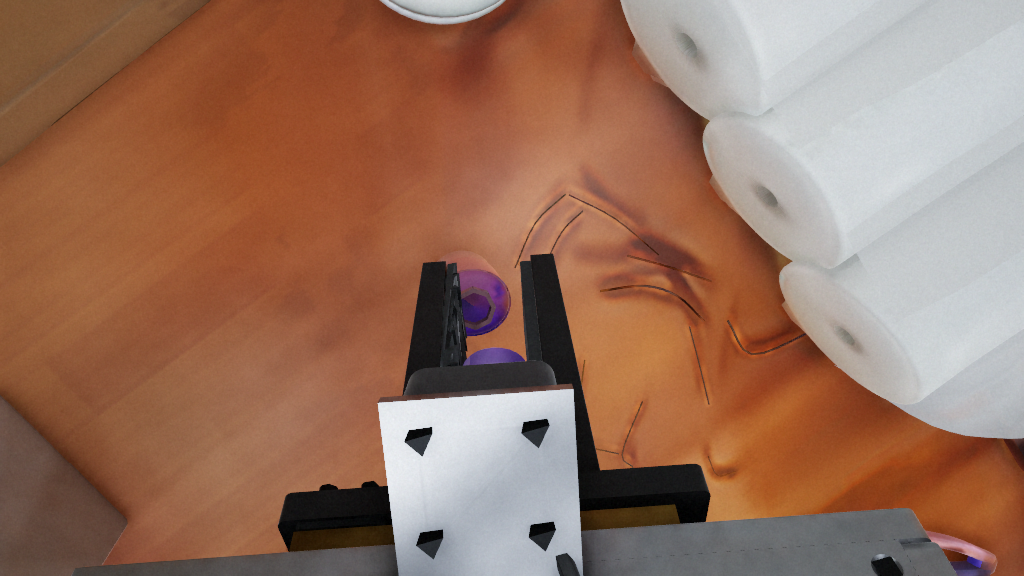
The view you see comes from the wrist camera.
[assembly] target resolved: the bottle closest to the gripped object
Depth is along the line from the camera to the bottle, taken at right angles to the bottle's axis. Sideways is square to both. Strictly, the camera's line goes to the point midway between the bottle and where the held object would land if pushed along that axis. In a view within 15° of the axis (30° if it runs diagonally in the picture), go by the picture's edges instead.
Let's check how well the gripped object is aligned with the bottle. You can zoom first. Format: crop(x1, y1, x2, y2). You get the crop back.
crop(400, 260, 560, 420)
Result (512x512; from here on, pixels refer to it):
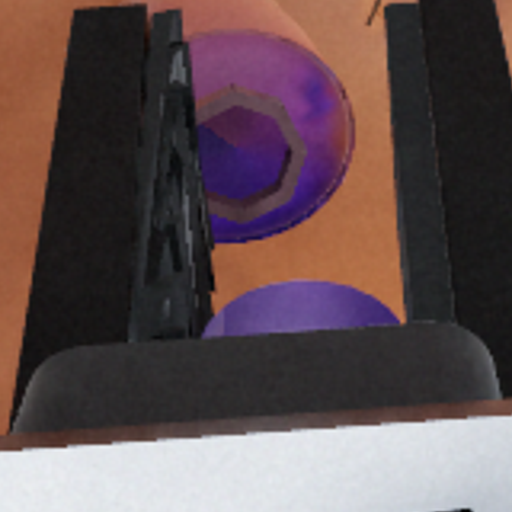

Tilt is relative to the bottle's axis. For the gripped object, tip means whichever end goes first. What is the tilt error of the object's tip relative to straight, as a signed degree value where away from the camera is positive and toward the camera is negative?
-22°

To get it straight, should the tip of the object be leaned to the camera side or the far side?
Lean it 22° to the far side.

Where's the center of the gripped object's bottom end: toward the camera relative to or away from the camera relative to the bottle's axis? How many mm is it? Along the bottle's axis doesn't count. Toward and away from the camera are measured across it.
away, 8 mm

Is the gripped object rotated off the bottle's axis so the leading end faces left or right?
right

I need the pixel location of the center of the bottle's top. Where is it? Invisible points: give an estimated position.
(239, 157)

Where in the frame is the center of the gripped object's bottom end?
(303, 345)

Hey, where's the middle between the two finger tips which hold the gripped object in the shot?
(293, 127)

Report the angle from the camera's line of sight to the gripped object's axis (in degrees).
43°

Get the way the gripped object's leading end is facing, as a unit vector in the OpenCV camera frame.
[-0.04, -0.59, 0.80]

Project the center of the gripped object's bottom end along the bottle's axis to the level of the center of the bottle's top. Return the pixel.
(260, 233)

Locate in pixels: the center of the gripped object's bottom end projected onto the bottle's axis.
(279, 256)
